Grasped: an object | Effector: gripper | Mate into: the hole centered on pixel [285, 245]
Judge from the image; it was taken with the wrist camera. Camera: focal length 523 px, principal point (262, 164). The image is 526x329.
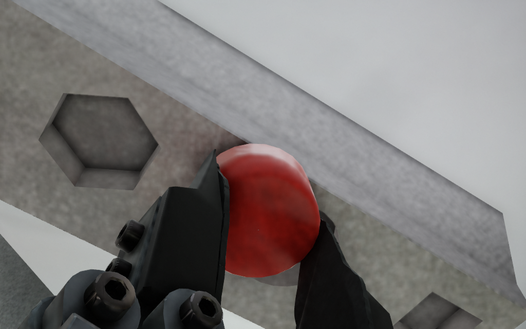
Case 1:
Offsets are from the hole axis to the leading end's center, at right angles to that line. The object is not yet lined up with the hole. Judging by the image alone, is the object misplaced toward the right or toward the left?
Toward the left

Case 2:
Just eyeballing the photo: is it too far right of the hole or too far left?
It's too far left.

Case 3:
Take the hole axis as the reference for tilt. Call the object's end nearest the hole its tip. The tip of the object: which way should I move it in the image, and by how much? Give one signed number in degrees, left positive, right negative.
-5°

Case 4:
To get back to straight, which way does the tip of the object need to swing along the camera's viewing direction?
Toward the camera

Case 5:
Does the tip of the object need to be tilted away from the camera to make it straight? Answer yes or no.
no

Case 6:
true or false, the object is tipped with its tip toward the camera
false

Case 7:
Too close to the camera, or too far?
Too close.
